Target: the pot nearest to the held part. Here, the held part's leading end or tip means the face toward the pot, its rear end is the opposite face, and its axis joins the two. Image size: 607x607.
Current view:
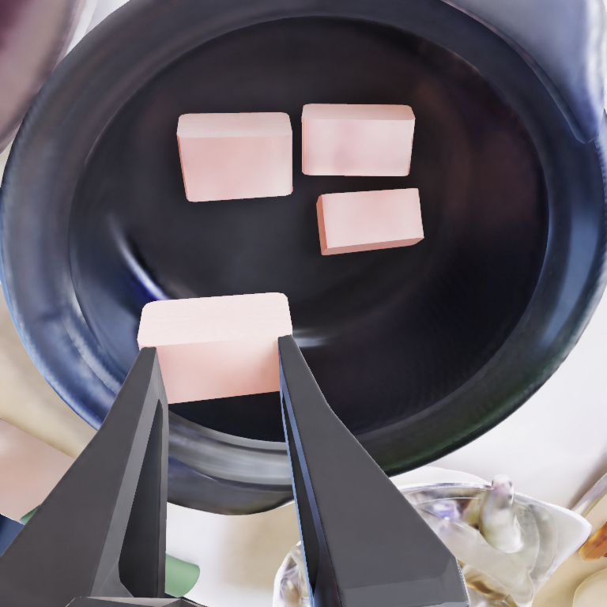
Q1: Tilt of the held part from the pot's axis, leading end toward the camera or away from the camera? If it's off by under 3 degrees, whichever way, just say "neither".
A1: neither
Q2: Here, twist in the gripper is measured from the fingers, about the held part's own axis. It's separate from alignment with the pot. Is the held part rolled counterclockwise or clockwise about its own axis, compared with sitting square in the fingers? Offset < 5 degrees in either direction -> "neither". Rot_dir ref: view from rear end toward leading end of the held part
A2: neither
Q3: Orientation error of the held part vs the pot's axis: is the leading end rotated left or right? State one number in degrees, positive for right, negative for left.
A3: -1
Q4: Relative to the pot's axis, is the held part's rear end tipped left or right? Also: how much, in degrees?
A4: 1 degree right
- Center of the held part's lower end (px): (219, 325)
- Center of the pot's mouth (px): (314, 296)
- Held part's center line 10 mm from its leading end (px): (219, 348)
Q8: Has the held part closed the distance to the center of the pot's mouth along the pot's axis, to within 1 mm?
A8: No
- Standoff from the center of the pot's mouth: 11 mm
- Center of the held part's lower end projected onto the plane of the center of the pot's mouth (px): (220, 303)
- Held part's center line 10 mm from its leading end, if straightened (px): (219, 347)
